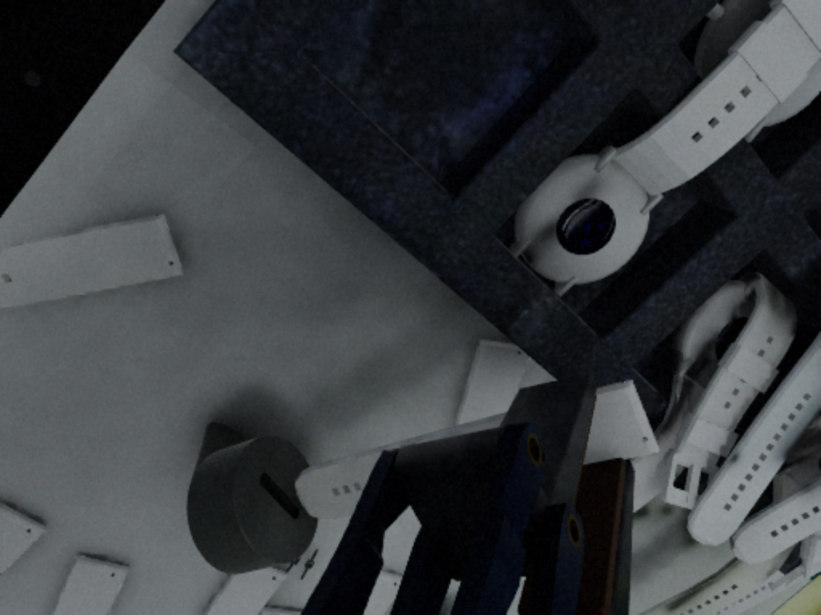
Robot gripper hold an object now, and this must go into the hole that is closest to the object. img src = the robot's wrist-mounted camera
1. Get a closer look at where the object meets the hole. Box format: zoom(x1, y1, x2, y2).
zoom(230, 400, 400, 570)
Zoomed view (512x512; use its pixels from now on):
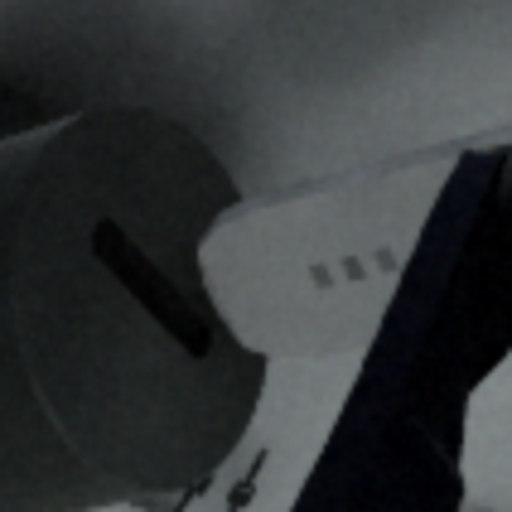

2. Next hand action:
Turn the object 20° counterclockwise, as seen from its back end. Shift the object 2 mm up in the image and 5 mm toward the camera. Then push it straight in.
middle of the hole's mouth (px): (153, 290)
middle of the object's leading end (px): (213, 295)
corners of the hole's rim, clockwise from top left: (103, 210), (216, 331), (202, 367), (87, 245)
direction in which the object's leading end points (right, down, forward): [-0.85, 0.32, 0.42]
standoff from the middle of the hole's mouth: 5 mm
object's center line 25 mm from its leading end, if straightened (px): (387, 247)
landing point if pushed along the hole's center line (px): (183, 304)
